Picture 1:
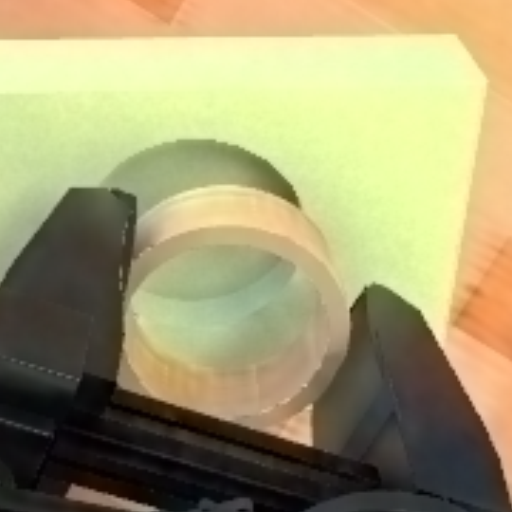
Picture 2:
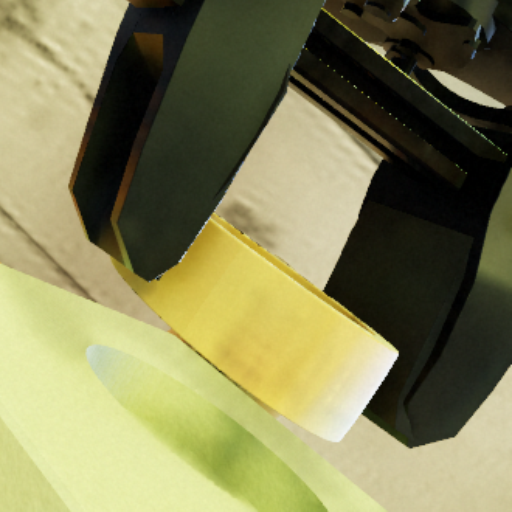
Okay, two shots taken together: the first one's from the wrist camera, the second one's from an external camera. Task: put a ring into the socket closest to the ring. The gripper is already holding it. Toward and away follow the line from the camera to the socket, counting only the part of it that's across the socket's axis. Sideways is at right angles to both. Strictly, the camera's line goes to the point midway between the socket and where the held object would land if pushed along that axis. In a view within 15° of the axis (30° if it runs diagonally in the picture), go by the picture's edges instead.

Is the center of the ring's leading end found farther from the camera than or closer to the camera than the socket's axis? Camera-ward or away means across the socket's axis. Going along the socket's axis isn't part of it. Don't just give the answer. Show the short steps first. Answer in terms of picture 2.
Picture 2: leading end at (217, 337), socket at (203, 430)
Picture 1: leading end at (224, 290), socket at (194, 239)
Let g be the gap along the axis, d the offset away from picture 2's camera, and s the offset to the right in picture 2
s ≈ -4.5 mm
In picture 2 it looks 12.3 mm out along the axis: 0.98 g + 0.22 d = 12.3
In picture 1 it looks 4.8 mm across the axis (right is positive): -0.88 d - 0.48 s = 4.8
Solving: g = 13.2 mm, d = -3.0 mm
Answer: closer
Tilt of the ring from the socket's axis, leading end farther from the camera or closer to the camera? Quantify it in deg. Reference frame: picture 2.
farther, 2°
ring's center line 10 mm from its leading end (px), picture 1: (225, 319)
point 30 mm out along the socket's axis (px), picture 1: (199, 340)
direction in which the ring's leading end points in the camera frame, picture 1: [-0.03, -0.44, 0.90]
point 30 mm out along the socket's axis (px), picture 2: (295, 258)
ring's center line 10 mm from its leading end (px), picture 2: (253, 283)
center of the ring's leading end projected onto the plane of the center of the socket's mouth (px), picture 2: (175, 414)
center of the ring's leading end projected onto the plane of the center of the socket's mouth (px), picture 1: (220, 248)
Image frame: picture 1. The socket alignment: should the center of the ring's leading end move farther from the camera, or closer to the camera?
closer
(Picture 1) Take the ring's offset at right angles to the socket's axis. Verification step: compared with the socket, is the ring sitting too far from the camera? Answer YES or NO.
YES
